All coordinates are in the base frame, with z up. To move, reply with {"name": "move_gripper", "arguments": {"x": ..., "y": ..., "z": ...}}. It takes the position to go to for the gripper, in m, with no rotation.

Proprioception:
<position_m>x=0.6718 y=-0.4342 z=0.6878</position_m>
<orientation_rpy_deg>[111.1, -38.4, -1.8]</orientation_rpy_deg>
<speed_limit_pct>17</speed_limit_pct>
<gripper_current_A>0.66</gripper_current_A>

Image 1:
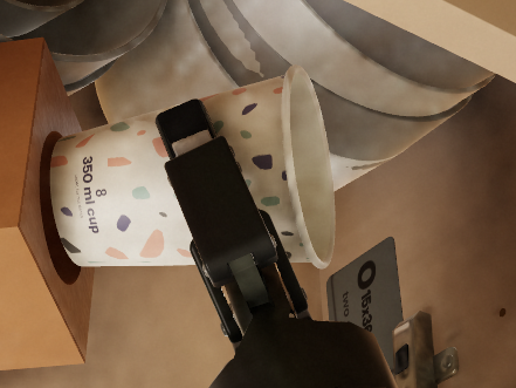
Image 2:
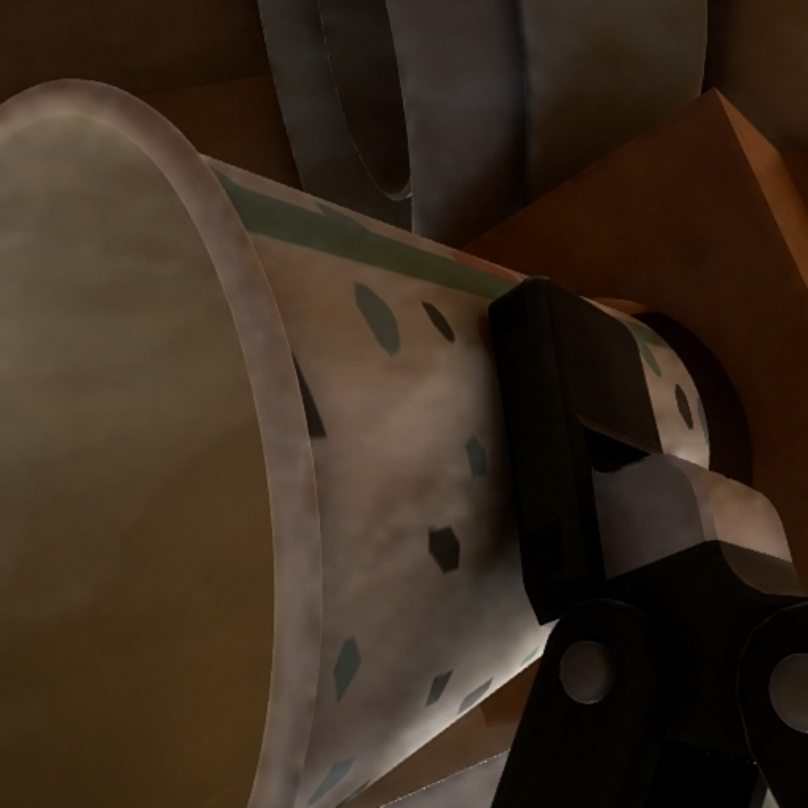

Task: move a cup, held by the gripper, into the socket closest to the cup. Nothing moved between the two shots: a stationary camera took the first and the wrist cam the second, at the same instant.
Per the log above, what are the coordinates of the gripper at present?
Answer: x=0.6718 y=-0.4342 z=0.6878
